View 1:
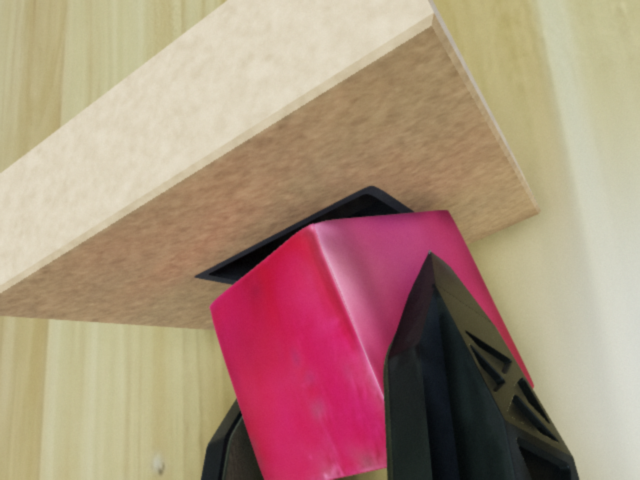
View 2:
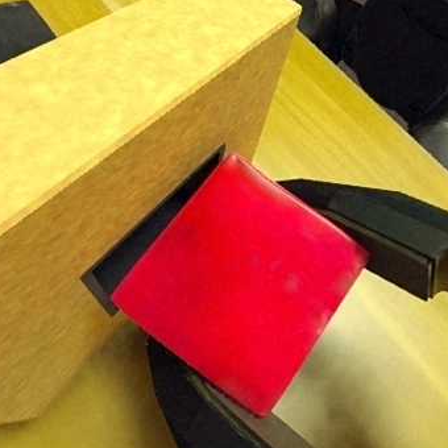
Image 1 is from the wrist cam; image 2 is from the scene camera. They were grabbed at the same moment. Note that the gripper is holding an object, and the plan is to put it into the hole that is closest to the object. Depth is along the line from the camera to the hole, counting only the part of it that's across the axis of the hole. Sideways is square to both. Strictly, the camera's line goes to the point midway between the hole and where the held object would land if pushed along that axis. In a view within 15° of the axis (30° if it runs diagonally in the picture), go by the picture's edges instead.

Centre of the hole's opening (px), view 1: (330, 253)
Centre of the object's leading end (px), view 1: (328, 256)
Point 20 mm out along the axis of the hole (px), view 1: (356, 335)
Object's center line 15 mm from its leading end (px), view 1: (354, 322)
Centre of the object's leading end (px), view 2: (188, 219)
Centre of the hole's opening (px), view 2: (167, 232)
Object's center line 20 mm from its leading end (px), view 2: (248, 266)
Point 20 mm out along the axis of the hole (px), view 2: (223, 277)
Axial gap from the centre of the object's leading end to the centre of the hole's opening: 4.0 mm
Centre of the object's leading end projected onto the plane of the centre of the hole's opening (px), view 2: (176, 210)
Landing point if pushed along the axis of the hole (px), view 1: (322, 239)
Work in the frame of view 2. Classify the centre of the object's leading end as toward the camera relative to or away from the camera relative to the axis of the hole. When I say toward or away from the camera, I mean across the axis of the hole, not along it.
Toward
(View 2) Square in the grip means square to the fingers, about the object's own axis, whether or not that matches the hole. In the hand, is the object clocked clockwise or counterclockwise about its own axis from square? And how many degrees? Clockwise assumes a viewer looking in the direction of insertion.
Counterclockwise, 7°
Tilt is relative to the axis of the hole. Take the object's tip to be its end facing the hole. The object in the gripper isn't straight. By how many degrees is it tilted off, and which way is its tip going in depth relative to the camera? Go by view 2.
7°, tip toward the camera
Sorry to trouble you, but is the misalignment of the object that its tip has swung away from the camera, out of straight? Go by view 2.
No
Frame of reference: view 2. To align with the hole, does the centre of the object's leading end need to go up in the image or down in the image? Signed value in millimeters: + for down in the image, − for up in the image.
5.9
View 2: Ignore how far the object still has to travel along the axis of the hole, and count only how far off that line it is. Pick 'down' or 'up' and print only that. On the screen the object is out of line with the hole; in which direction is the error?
up
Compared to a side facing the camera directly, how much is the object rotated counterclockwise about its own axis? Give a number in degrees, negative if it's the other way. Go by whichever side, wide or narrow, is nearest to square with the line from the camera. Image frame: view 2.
4
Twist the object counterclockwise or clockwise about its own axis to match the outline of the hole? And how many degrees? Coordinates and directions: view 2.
Clockwise, 22°
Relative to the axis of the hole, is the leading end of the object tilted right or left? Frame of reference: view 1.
Left
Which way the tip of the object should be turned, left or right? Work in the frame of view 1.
It should be turned to the right.
